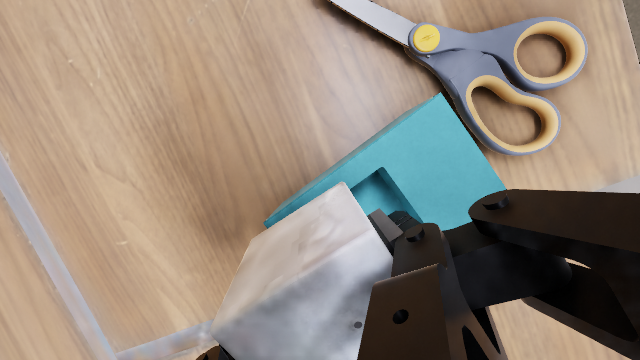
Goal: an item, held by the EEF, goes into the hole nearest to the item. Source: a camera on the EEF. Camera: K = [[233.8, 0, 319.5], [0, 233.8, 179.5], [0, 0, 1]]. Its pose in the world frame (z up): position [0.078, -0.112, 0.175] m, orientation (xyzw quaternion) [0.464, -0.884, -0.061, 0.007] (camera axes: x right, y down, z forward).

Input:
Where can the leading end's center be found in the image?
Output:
[325, 250]
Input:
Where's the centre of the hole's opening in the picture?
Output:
[369, 241]
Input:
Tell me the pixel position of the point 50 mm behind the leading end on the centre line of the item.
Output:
[339, 339]
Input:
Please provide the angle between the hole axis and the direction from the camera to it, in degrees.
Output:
23 deg
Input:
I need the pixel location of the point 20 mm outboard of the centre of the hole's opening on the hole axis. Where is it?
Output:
[376, 258]
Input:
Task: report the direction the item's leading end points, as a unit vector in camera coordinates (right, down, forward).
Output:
[-0.06, -0.24, 0.97]
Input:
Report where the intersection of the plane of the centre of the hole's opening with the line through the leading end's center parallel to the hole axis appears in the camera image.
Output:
[326, 245]
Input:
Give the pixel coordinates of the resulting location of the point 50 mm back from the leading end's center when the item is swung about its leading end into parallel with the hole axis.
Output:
[322, 320]
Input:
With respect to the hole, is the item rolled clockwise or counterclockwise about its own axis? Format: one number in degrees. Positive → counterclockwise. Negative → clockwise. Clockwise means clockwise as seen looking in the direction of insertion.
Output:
-4
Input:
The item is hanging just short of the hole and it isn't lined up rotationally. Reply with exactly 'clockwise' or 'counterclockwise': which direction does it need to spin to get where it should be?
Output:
counterclockwise
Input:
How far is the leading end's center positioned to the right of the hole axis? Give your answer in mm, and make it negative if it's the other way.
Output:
-23
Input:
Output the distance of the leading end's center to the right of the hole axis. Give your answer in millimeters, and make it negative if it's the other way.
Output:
-23
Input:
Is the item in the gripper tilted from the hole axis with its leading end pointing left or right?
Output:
Left
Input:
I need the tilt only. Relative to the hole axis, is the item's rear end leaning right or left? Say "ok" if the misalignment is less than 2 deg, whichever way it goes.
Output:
Right
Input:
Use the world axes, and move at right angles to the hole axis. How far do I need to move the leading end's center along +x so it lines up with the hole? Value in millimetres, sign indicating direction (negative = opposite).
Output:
-11
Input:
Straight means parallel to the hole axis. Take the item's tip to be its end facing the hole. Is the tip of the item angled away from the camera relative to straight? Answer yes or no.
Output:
no
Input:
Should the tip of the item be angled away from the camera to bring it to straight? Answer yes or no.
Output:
yes
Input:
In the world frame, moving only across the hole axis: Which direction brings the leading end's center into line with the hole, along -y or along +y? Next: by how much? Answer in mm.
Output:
-y, 21 mm
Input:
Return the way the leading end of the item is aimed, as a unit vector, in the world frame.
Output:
[0.16, 0.01, -0.99]
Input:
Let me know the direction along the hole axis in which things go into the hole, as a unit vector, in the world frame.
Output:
[0.00, 0.00, -1.00]
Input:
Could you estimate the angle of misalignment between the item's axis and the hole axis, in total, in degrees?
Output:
9 deg
